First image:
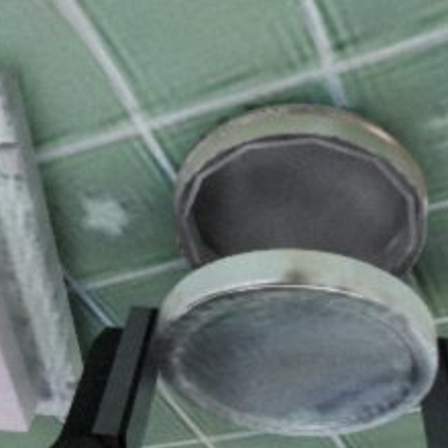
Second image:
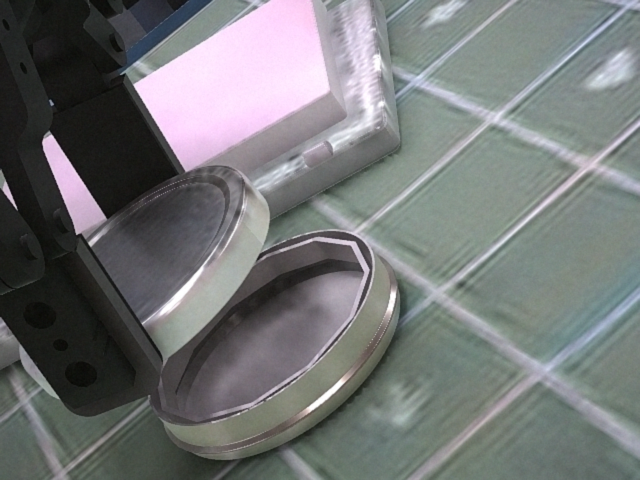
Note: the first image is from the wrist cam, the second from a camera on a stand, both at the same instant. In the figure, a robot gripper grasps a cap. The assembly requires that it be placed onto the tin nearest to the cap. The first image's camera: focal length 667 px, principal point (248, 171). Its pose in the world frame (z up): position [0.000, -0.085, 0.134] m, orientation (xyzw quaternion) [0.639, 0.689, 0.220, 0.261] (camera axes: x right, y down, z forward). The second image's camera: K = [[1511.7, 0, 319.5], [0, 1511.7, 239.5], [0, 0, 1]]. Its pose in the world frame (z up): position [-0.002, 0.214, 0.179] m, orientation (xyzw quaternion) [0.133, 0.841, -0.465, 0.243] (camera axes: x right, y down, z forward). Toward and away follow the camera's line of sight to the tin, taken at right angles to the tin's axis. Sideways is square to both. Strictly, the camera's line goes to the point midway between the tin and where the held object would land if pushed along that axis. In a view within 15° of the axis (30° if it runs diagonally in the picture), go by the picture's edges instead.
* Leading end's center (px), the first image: (294, 338)
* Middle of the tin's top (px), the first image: (298, 233)
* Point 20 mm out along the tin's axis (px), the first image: (296, 294)
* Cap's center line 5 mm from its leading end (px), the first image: (293, 356)
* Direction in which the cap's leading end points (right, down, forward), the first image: [0.08, -0.68, 0.73]
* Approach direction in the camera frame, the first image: [0.08, -0.64, 0.77]
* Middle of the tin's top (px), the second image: (258, 323)
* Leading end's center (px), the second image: (153, 290)
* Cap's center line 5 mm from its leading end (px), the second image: (140, 276)
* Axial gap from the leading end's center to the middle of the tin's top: 21.1 mm
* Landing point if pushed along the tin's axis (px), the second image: (205, 353)
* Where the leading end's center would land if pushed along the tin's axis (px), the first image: (296, 273)
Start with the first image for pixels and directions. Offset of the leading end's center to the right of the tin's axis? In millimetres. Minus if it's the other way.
0.0
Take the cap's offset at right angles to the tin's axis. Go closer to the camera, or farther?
Closer.
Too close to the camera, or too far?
Too far.
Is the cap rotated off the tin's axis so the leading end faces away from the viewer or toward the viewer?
Toward
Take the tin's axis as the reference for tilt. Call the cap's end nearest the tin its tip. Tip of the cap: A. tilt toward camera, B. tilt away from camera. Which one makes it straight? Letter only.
B
